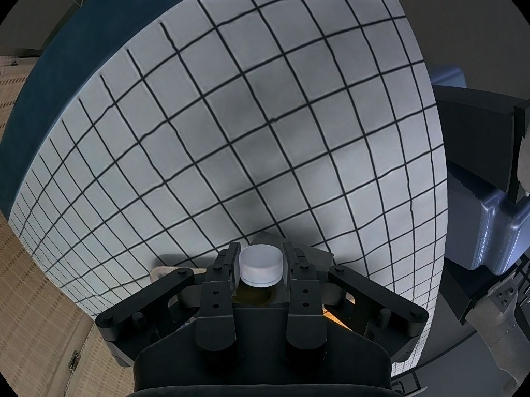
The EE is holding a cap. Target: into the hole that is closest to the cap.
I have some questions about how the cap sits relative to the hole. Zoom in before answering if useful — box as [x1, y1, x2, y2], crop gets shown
[190, 220, 300, 330]
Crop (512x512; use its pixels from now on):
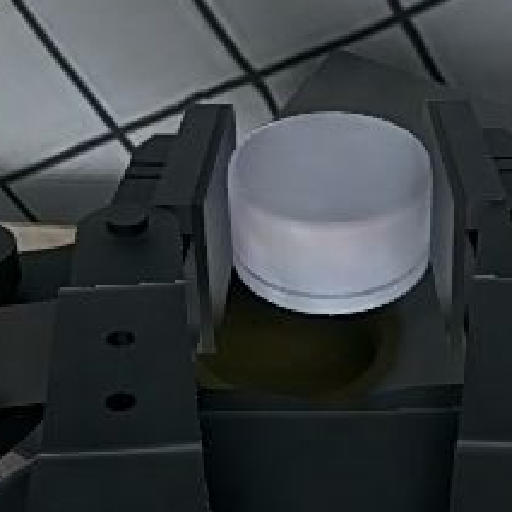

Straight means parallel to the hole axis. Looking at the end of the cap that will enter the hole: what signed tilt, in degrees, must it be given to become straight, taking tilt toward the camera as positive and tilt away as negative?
-7.8°

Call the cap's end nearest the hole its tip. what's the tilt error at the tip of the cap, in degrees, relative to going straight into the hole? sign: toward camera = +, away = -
+7.8°

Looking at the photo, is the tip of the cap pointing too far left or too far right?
It's pointing too far right.

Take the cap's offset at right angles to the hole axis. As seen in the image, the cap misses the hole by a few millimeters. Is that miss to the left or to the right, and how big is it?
To the right, 6 mm

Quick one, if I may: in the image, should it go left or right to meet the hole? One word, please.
left

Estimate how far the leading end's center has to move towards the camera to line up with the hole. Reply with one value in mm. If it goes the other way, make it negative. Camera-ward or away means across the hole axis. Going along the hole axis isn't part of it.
2

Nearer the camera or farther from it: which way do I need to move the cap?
Nearer the camera.

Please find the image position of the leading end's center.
[331, 249]

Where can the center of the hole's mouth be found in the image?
[283, 318]

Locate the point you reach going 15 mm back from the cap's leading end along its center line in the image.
[329, 170]

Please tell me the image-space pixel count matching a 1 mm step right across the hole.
6.1

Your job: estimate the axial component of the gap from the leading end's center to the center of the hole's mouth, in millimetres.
16 mm

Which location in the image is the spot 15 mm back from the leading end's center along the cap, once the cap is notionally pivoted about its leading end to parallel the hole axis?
[340, 179]

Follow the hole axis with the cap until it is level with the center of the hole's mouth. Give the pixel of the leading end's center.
[322, 312]
